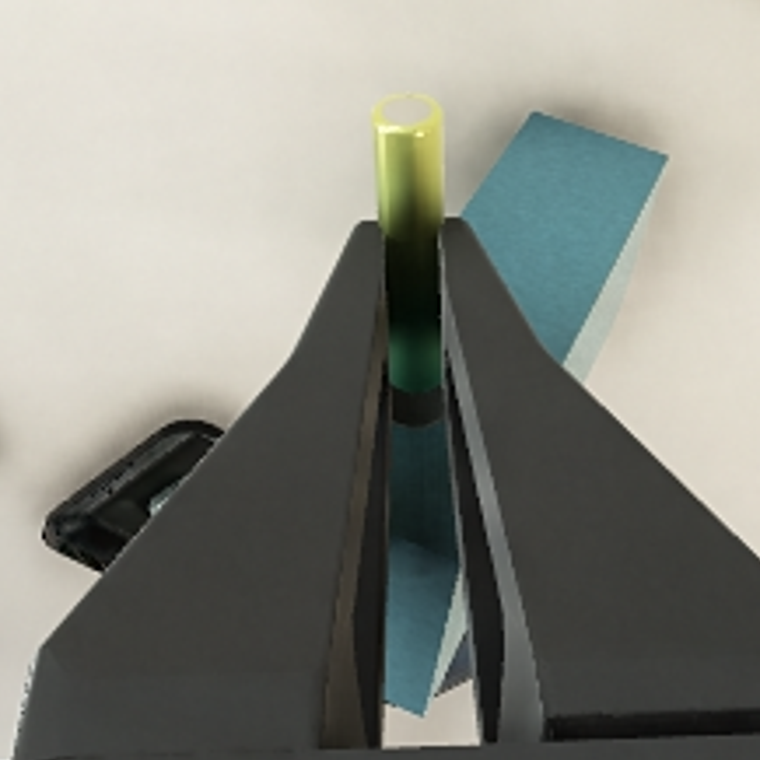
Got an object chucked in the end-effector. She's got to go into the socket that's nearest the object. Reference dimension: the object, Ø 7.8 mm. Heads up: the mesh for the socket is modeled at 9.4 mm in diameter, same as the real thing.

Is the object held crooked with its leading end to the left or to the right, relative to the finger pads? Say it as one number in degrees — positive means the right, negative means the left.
0

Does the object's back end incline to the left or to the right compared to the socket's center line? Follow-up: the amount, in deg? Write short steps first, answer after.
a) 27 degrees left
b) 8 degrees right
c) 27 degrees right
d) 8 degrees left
Leading end at [416, 378]
30 mm back along its center line: [409, 195]
If it were straight, that would be at [446, 198]
The difference has a component of 36.2 px to the left
At about 8.75 px/mm, that's 36.2 / 8.75 = 4.1 mm
Its back end leans asin(4.1 / 30) = 8° that way, so its leading end points to the right
Answer: d

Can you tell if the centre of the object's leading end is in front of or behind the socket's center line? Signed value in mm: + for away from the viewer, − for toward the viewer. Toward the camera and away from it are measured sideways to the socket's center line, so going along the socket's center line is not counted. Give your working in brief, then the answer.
Leading end at [416, 378], socket at [411, 399]
Gap along the axis ≈ 1.7 mm
Pushed straight in, it lands at [415, 386]
Its miss has a component of 12.7 px away from the viewer
Scale that way ≈ 5.52 px/mm
Offset = 12.7 / 5.52 = 2.3 mm
Answer: 2.3

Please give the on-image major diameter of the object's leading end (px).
59

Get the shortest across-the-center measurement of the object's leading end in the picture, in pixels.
42

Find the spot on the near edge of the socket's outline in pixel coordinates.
[407, 425]

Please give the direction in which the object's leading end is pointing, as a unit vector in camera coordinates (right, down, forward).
[0.03, 0.72, 0.70]

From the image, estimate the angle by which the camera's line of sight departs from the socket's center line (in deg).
43

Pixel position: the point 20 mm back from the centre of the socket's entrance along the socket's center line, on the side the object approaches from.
[430, 287]

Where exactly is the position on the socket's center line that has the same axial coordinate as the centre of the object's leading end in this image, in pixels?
[413, 390]
